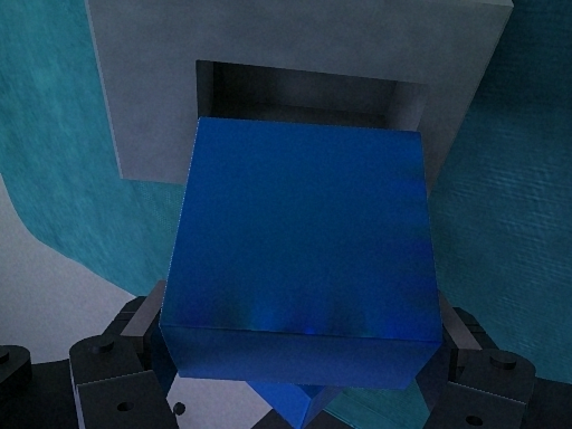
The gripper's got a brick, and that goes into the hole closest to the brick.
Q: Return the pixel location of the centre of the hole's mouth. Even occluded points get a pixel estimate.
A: (306, 129)
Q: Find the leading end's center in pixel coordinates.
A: (305, 165)
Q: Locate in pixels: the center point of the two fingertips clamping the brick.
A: (298, 318)
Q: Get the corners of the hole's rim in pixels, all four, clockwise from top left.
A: (195, 59), (433, 84), (395, 185), (199, 166)
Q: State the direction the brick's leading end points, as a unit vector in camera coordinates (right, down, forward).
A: [0.04, -0.83, 0.55]
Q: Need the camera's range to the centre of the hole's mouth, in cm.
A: 17.3 cm
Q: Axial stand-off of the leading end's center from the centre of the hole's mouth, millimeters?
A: 10.0 mm
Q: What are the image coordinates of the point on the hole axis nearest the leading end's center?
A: (305, 151)
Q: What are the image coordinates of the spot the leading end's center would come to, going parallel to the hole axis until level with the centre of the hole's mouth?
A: (306, 143)
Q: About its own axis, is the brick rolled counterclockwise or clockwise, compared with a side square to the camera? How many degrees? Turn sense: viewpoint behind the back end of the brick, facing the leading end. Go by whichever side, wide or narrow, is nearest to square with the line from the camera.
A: clockwise, 4°
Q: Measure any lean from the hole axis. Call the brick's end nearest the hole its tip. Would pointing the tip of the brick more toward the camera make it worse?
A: Yes
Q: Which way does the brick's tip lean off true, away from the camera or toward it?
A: Toward
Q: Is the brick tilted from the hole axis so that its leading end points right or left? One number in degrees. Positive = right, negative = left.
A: 0
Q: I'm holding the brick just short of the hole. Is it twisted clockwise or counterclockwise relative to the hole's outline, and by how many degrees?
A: Counterclockwise, 2 degrees.
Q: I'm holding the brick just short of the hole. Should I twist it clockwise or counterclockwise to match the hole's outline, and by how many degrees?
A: Clockwise, 2 degrees.
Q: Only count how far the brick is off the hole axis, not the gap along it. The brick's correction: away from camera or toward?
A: Toward the camera.
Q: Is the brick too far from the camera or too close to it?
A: Too far from the camera, by 6.1 mm.
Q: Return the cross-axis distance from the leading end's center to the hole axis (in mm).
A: 6.1 mm
